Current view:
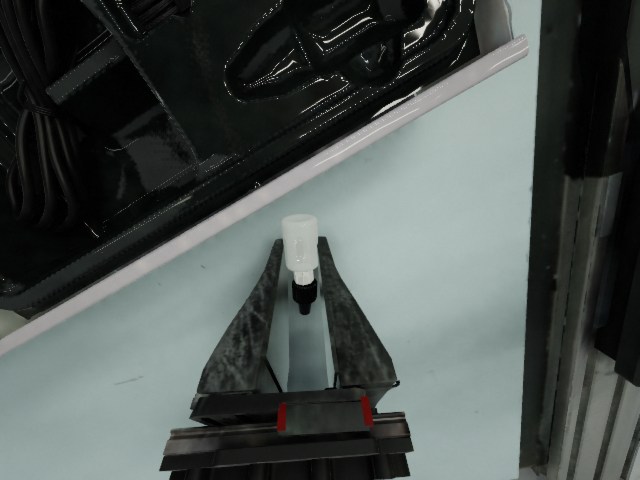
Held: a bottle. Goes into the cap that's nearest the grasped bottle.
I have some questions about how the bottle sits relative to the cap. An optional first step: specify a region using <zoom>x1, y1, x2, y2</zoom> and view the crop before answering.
<zoom>260, 200, 360, 300</zoom>
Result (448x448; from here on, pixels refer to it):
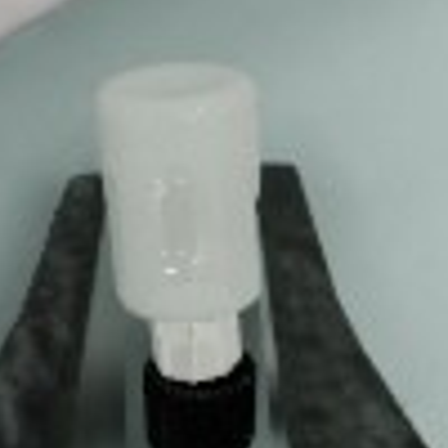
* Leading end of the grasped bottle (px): (197, 358)
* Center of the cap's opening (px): (200, 364)
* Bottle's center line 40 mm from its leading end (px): (174, 87)
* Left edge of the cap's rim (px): (151, 365)
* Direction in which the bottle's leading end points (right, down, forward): [0.05, 0.93, 0.37]
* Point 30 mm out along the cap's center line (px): (199, 164)
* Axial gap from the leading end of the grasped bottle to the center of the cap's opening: 1 mm
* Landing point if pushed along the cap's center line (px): (197, 364)
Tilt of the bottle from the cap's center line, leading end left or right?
Right
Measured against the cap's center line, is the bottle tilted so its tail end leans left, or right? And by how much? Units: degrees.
Left, 4°
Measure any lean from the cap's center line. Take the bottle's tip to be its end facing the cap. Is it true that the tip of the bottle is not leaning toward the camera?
Yes
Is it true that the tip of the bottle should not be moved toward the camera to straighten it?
No
